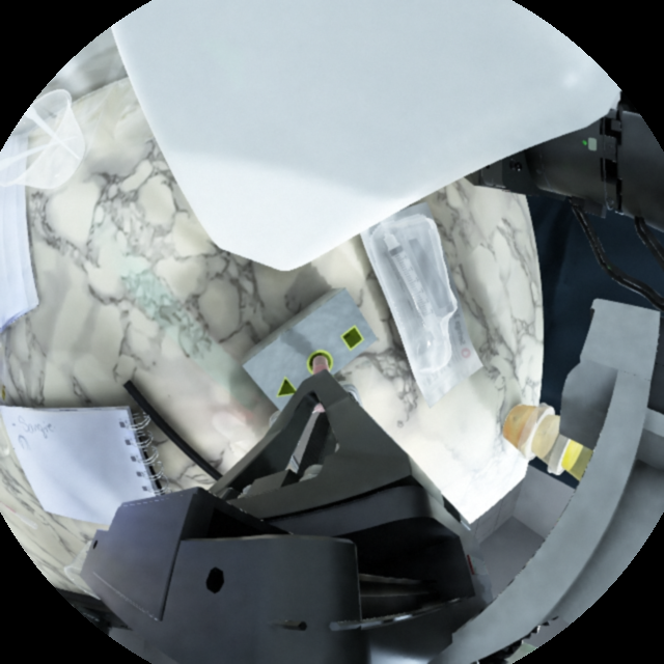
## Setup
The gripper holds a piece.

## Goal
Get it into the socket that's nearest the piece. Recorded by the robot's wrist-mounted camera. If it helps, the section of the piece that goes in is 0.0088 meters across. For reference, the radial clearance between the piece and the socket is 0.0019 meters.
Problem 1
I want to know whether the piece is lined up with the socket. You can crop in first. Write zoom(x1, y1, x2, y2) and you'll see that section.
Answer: zoom(270, 300, 380, 410)
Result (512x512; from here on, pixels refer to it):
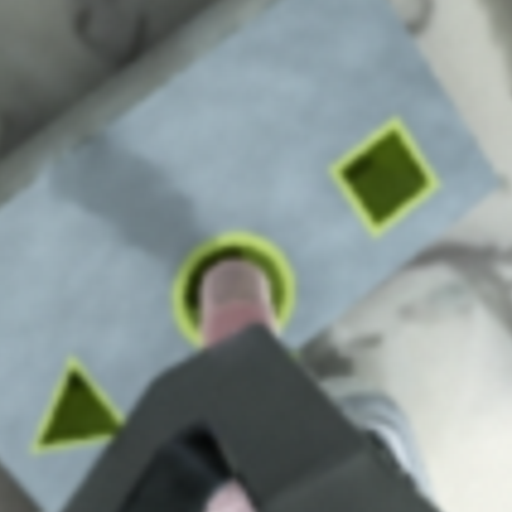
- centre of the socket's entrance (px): [234, 295]
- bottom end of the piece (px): [234, 287]
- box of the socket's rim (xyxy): [184, 244, 284, 345]
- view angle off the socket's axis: 21°
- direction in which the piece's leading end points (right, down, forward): [-0.09, -0.43, 0.90]
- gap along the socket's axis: 3 mm
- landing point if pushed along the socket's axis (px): [228, 282]

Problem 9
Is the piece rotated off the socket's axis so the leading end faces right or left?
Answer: right

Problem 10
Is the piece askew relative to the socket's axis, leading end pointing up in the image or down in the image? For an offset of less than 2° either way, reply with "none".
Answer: up

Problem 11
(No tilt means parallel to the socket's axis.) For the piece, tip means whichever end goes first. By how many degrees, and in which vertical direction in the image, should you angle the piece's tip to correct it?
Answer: 18° down

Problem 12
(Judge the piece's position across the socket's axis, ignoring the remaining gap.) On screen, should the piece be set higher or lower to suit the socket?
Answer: lower
